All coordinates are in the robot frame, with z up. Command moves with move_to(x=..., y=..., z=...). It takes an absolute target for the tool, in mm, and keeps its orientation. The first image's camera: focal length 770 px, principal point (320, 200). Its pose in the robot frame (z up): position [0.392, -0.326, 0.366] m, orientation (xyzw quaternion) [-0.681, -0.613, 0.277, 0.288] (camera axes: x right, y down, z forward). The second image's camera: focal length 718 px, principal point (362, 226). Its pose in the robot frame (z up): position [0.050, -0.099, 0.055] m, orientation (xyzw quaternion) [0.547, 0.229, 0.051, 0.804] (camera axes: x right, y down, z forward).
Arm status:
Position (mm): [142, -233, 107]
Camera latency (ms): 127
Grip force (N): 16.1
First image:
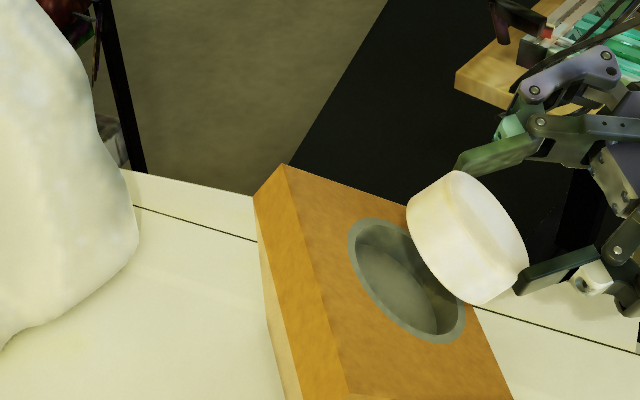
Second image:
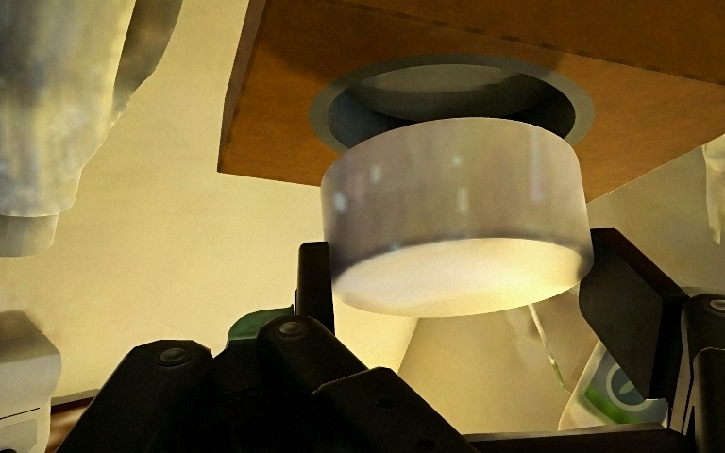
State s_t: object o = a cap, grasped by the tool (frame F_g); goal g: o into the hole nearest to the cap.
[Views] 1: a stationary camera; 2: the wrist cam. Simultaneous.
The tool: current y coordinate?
-233 mm
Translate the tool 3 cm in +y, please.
move_to(x=142, y=-203, z=107)
